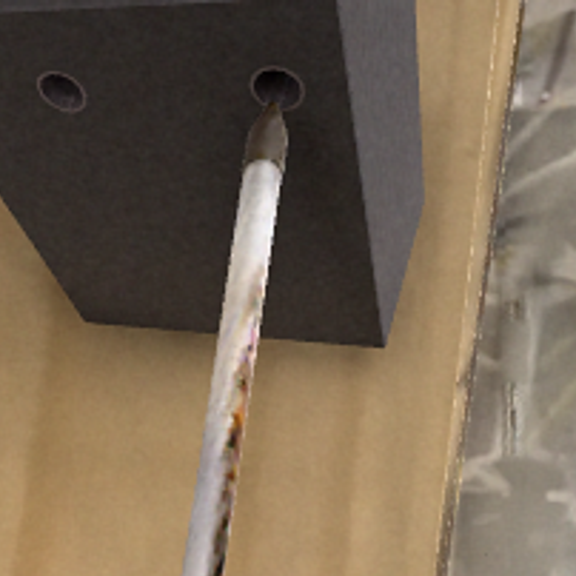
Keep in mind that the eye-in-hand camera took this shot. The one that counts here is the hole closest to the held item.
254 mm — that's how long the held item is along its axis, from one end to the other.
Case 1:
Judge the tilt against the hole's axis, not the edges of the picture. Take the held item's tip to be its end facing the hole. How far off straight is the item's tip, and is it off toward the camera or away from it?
14.6°, away from the camera
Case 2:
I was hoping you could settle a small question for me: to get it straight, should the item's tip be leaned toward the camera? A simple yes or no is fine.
Yes
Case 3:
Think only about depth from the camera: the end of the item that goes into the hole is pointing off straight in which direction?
Away from the camera
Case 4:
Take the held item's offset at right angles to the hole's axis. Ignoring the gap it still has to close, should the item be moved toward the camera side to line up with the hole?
No
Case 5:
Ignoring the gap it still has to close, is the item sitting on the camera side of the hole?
Yes
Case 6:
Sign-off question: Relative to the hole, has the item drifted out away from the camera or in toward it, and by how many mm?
In toward the camera, 3.6 mm
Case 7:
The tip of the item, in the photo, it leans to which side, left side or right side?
left
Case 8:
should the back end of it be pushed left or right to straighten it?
left
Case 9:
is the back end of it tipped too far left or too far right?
right
